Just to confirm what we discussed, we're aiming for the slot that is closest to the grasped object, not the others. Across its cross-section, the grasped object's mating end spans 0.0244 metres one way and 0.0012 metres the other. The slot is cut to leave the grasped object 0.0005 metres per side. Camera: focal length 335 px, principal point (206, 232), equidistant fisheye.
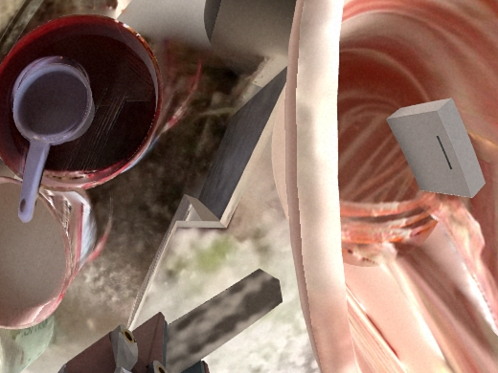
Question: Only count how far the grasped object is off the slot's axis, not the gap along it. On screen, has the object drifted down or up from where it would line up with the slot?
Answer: Up

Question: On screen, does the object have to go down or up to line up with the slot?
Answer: Down

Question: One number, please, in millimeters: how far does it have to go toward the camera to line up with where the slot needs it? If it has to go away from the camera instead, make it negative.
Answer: -2 mm

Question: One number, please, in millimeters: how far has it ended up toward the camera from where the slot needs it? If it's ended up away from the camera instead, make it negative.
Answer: +2 mm

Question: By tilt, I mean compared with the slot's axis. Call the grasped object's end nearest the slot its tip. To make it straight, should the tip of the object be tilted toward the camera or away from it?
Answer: The tip should be tilted 4° away from the camera.

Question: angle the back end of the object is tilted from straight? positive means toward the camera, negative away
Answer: -4°

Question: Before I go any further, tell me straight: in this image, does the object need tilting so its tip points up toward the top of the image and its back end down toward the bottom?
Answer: Yes

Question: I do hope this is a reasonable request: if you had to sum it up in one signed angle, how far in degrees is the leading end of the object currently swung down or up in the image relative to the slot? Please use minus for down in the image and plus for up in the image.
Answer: -2°

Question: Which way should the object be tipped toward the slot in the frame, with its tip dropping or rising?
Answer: rising
